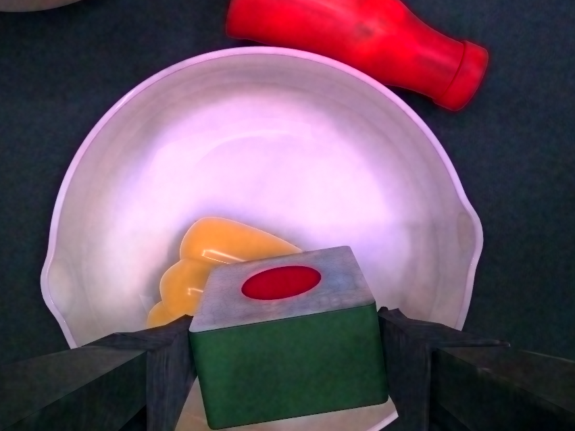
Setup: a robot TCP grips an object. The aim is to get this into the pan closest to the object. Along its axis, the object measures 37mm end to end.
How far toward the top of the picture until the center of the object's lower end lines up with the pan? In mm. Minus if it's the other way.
8.1

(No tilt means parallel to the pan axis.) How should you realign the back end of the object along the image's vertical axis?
Tilt it up

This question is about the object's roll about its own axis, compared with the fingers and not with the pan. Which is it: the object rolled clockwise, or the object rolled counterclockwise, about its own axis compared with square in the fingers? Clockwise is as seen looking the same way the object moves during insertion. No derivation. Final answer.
counterclockwise
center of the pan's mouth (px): [261, 258]
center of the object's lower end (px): [286, 292]
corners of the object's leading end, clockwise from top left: [212, 266], [349, 244], [359, 318], [226, 339]
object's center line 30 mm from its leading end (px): [289, 350]
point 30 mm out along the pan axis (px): [254, 291]
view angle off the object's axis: 23 degrees
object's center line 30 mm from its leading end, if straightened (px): [287, 335]
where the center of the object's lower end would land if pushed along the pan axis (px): [286, 287]
